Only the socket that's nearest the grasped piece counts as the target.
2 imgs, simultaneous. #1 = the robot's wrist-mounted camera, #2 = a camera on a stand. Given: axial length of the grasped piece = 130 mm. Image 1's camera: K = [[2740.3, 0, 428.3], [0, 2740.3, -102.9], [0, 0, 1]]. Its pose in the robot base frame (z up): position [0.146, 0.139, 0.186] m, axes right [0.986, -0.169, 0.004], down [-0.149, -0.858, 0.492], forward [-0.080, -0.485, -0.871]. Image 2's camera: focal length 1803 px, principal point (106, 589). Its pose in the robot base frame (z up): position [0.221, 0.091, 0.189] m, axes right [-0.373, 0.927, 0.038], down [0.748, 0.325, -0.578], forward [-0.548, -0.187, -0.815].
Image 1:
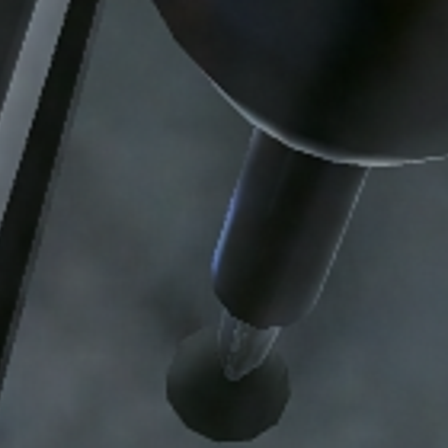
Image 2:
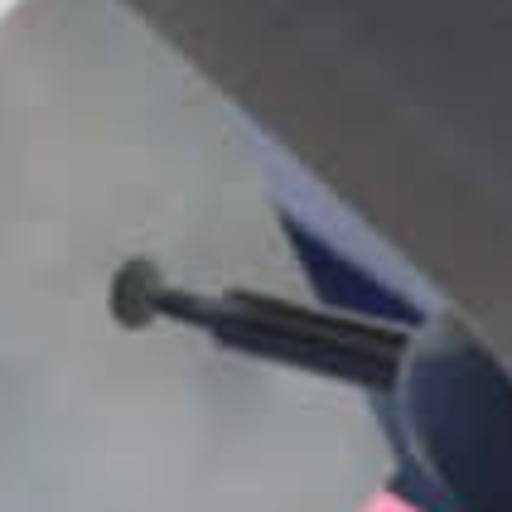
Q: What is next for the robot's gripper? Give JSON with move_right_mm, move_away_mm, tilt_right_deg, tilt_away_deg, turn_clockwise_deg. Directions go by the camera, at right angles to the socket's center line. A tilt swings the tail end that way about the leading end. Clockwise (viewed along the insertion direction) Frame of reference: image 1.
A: {"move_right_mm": -0.1, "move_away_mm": -0.1, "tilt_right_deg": 1, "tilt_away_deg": -1, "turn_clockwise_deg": 0}
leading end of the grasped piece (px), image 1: (233, 372)
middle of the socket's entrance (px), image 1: (227, 382)
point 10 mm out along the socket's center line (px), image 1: (263, 292)
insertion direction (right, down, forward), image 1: [-0.22, 0.54, 0.81]
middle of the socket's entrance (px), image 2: (138, 293)
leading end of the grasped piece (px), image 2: (146, 296)
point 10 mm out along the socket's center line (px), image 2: (223, 314)
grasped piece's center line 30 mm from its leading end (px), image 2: (440, 372)
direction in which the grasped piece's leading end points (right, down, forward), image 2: [-0.66, -0.29, 0.70]
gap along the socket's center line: 1 mm
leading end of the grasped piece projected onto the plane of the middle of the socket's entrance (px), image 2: (137, 294)
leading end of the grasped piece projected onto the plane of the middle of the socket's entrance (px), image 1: (229, 381)
